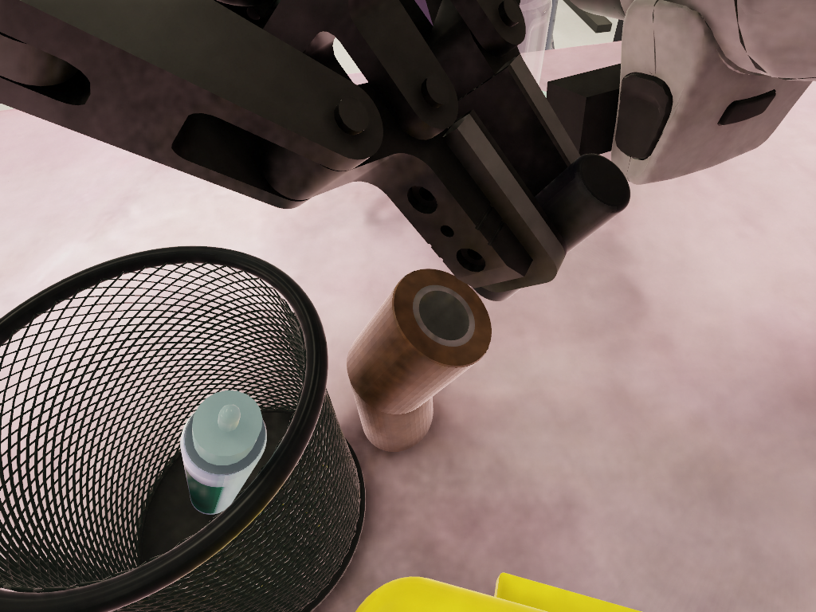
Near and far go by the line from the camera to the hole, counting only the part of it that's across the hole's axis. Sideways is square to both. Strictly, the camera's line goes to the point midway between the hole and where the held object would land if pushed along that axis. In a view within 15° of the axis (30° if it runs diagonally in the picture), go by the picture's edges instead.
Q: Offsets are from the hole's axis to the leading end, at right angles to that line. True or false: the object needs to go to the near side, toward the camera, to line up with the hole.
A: True

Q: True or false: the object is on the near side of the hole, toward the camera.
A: False

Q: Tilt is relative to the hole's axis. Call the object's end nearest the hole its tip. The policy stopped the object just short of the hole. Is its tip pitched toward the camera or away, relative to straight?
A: Its tip is pitched away from the camera.

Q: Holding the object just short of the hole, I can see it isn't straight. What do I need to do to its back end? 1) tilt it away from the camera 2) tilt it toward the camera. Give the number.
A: 1

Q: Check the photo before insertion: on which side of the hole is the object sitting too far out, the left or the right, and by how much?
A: The right, 1 mm

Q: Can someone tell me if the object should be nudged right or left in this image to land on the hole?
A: It should be nudged left.

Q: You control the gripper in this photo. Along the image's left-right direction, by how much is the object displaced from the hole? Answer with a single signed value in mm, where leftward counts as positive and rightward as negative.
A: -1 mm
